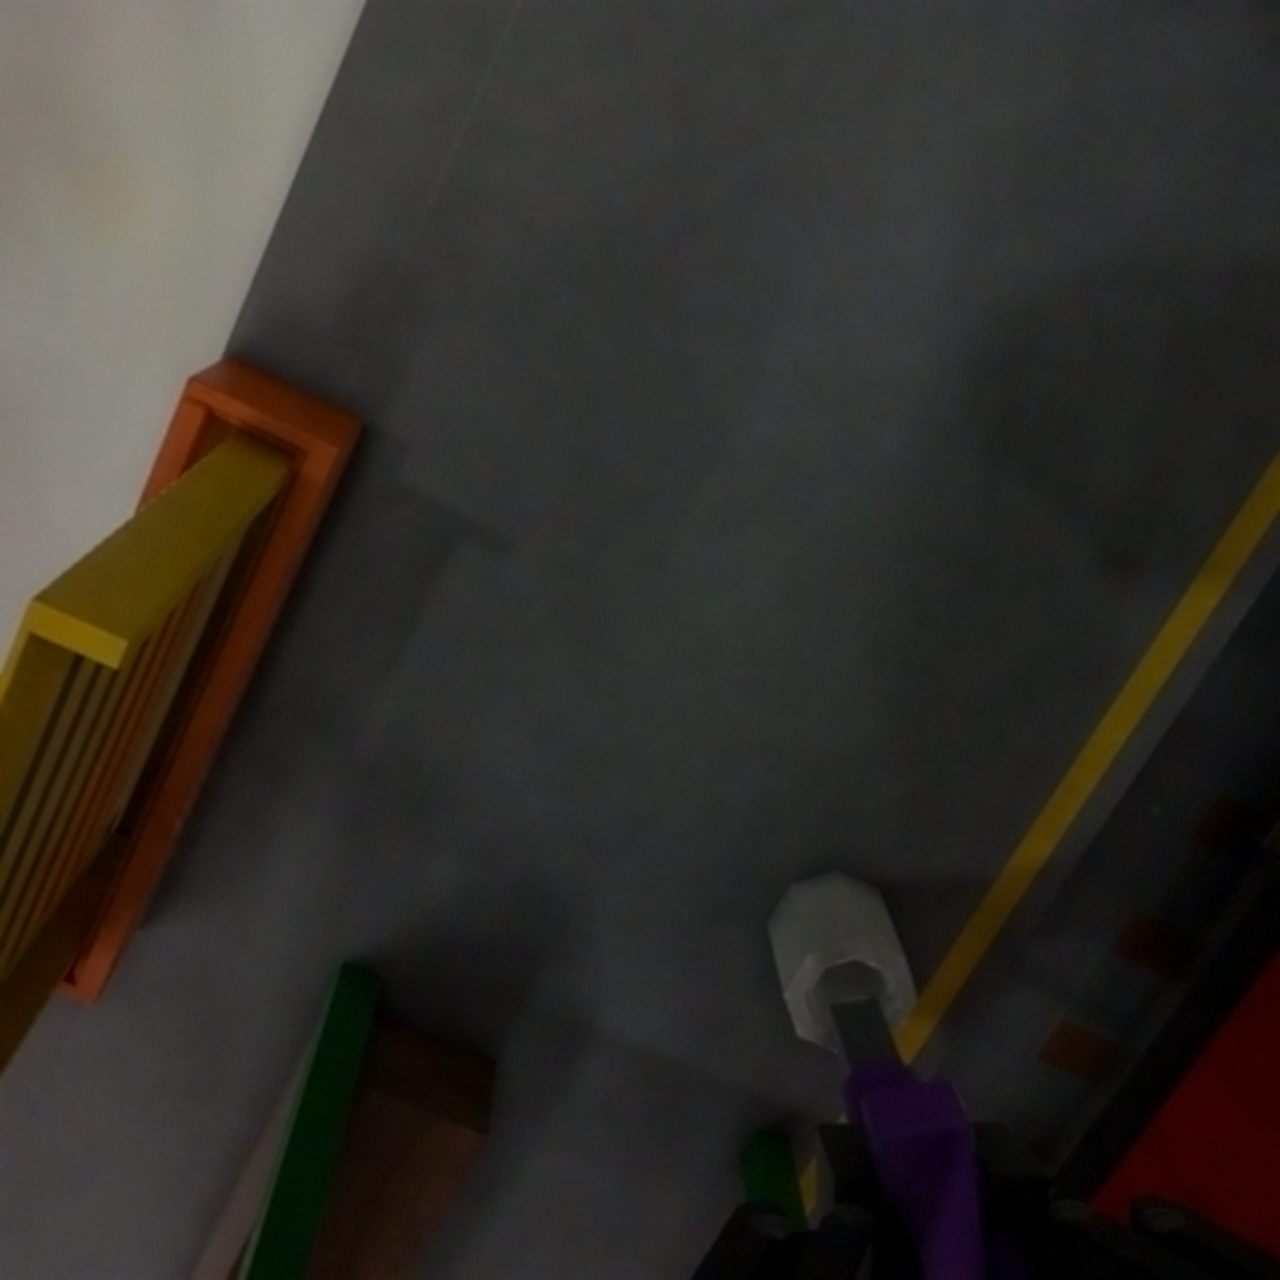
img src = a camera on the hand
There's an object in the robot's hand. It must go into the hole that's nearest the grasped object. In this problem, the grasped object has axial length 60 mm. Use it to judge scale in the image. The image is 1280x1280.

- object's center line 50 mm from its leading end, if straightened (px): [920, 1235]

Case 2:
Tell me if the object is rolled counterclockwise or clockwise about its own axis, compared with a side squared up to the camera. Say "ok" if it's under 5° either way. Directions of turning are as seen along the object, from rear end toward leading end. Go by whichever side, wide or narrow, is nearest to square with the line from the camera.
clockwise
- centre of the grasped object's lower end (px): [852, 1013]
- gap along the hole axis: 11 mm

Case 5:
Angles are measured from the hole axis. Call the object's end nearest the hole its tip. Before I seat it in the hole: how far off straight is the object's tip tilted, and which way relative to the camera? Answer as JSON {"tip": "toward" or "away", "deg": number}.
{"tip": "away", "deg": 6}

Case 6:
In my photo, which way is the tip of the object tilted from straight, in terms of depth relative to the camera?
Away from the camera

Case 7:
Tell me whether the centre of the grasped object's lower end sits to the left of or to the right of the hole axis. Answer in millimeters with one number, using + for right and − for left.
-1
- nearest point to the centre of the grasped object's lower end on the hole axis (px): [863, 1035]
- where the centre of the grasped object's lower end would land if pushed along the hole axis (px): [841, 977]
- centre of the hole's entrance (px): [851, 998]
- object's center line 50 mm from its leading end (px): [921, 1203]
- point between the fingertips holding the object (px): [908, 1190]

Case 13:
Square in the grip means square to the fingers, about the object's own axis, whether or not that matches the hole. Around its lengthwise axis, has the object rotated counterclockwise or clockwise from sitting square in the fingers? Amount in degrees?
counterclockwise, 10°

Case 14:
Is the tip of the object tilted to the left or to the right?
The tip is tilted to the left.
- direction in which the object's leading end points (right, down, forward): [-0.03, -0.23, 0.97]

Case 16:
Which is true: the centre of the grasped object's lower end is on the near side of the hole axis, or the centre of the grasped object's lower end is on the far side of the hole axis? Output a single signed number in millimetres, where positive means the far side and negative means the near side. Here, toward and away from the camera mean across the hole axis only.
-5
